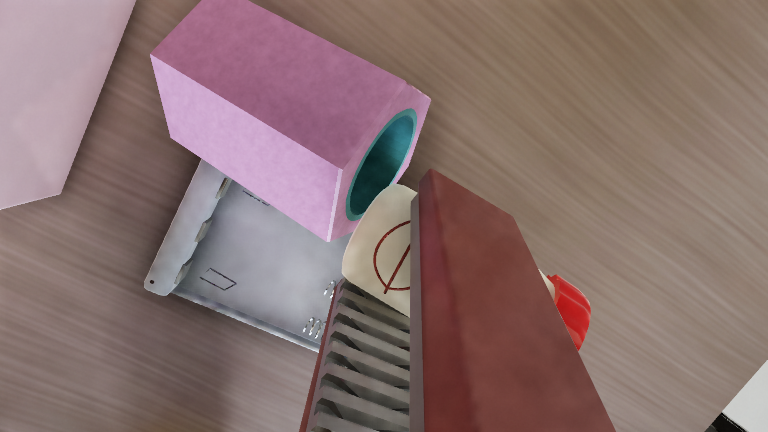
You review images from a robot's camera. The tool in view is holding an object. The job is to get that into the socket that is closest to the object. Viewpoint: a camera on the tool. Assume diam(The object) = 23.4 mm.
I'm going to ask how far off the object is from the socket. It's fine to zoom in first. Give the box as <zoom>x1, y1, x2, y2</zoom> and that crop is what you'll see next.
<zoom>180, 70, 500, 390</zoom>
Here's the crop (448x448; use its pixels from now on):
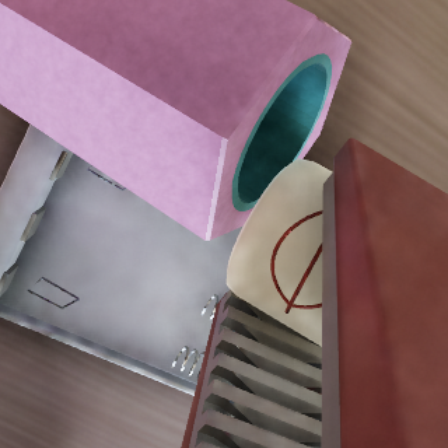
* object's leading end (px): (260,219)
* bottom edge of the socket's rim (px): (243,204)
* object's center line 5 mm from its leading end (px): (288,235)
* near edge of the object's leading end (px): (244,217)
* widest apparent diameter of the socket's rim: 159 px
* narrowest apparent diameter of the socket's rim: 47 px
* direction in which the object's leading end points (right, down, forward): [-0.86, -0.48, 0.15]
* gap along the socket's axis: 3.9 mm
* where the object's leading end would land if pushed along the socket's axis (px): (239,206)
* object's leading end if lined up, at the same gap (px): (305,148)
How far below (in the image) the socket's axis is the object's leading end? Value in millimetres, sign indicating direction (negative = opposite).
12.9
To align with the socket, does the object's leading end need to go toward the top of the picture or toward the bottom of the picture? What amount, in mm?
12.9 mm up
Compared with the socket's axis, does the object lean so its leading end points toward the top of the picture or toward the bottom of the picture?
down
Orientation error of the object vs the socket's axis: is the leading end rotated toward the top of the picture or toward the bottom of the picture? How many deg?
2° down
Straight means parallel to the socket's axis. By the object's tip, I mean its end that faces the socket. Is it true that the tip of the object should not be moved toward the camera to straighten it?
Yes
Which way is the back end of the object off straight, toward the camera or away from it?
Away from the camera, by 5°.
